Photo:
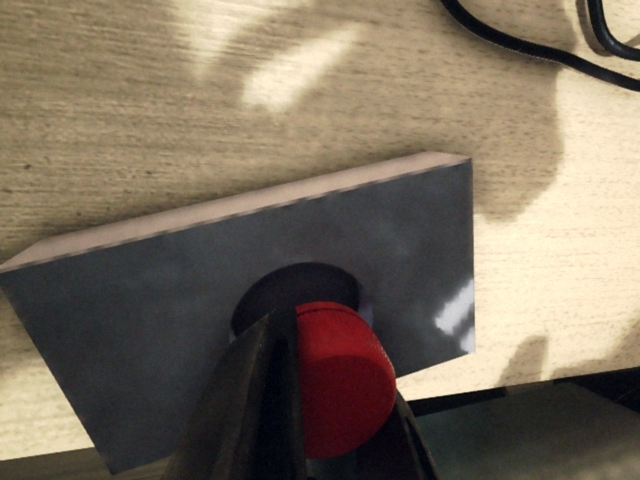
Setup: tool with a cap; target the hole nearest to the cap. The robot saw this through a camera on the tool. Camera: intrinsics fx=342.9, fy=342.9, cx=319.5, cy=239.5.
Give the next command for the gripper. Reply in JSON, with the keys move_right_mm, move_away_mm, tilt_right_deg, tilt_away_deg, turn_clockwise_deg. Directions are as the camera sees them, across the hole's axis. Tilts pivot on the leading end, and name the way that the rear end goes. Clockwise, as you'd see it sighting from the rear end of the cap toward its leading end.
{"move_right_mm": -0.1, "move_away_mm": -6.1, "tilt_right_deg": 0, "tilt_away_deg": 0, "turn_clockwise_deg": 0}
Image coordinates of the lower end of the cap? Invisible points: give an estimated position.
[314, 356]
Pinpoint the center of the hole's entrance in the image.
[304, 329]
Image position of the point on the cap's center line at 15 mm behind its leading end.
[331, 402]
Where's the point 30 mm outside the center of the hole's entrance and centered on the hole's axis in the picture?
[339, 427]
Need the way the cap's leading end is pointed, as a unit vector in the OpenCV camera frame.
[-0.24, -0.31, 0.92]
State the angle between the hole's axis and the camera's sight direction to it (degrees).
35°
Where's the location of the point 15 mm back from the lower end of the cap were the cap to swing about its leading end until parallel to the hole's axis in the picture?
[330, 402]
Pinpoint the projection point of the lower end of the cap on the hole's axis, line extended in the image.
[307, 337]
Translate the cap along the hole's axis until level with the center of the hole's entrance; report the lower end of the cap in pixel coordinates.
[311, 348]
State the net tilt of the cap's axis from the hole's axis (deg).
0°
